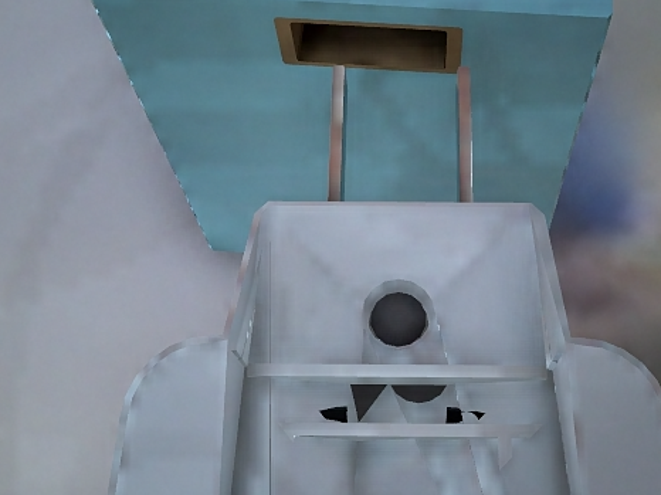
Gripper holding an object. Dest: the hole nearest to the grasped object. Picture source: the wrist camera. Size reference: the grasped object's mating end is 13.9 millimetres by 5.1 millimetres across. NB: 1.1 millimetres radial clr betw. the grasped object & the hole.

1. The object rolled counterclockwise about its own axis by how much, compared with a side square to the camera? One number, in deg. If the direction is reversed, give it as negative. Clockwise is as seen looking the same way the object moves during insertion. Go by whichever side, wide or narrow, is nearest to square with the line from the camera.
1

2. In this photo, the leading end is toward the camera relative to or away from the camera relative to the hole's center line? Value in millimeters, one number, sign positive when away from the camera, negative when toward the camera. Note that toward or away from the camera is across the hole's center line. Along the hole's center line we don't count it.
-0.6

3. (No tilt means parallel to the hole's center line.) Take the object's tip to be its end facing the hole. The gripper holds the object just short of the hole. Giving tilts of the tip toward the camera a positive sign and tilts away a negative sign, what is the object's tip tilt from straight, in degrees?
+3°

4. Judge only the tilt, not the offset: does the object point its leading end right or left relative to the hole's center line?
left

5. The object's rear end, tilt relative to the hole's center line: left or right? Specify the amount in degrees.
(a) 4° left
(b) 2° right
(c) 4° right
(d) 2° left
c
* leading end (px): (401, 76)
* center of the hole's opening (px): (369, 46)
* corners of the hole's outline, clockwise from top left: (289, 22), (447, 30), (445, 69), (297, 61)
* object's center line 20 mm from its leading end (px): (399, 261)
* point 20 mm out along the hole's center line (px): (351, 220)
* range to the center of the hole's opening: 10.8 cm
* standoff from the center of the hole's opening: 3.7 mm
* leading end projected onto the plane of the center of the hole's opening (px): (404, 47)
